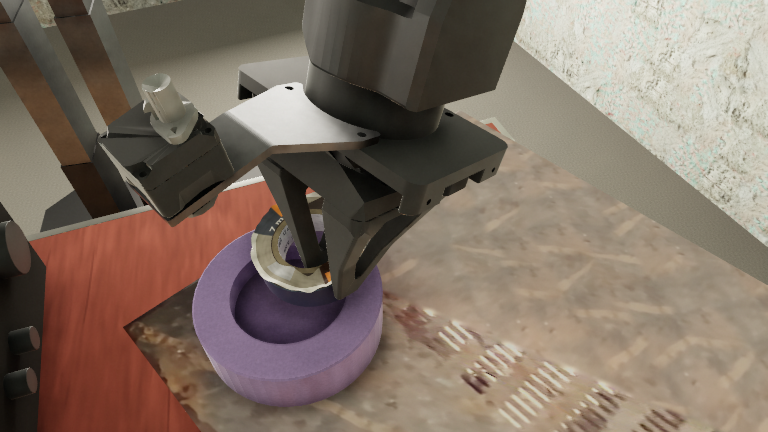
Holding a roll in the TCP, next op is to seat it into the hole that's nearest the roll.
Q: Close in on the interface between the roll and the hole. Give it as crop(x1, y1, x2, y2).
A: crop(160, 142, 450, 432)
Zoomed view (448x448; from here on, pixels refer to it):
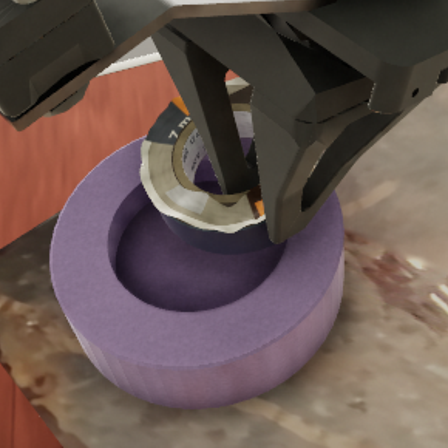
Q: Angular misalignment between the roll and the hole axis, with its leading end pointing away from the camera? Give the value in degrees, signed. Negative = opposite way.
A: +5
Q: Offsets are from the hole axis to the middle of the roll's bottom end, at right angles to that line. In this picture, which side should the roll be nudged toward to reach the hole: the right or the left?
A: It should be nudged toward the left.
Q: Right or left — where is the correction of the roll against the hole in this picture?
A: Left
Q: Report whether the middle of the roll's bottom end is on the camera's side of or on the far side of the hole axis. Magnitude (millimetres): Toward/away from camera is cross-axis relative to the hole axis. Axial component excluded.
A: Far side, 14.7 mm
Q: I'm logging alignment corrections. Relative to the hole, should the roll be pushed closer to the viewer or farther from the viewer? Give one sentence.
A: It should be pushed closer to the viewer.
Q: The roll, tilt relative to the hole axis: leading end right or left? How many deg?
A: Right, 6°
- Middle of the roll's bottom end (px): x=240, y=177
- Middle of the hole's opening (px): x=198, y=230
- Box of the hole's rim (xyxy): [107, 159, 288, 312]
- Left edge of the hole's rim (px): x=107, y=249
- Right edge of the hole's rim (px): x=286, y=211
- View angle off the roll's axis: 33°
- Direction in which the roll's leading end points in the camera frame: [0.07, 0.57, 0.82]
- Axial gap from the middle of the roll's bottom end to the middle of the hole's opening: 5.9 mm
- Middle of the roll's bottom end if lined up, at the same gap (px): x=196, y=220
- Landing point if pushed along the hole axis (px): x=242, y=187
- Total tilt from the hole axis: 8°
